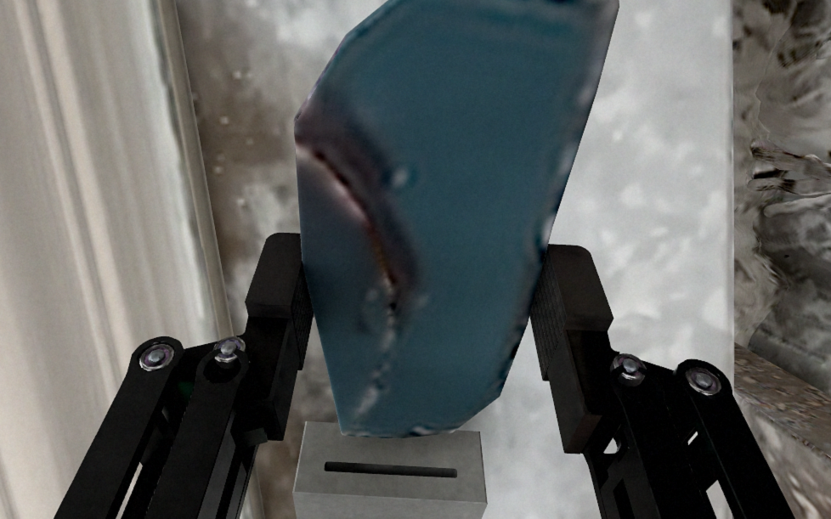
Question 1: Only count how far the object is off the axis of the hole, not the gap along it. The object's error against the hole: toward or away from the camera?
Toward

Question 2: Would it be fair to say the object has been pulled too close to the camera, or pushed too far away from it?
pulled

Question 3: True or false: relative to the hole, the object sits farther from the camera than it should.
False

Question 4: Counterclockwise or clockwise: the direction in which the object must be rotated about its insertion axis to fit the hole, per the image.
clockwise

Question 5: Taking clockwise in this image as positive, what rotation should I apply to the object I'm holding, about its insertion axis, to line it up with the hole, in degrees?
+7°

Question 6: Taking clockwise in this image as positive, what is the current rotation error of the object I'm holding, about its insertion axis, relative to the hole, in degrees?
-7°

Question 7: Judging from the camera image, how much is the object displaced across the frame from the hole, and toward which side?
4 mm toward the right

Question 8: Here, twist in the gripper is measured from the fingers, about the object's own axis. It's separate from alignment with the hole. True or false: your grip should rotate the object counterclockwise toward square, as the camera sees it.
False

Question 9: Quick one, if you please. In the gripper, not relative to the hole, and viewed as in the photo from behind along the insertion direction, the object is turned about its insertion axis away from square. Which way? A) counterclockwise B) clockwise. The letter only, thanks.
A
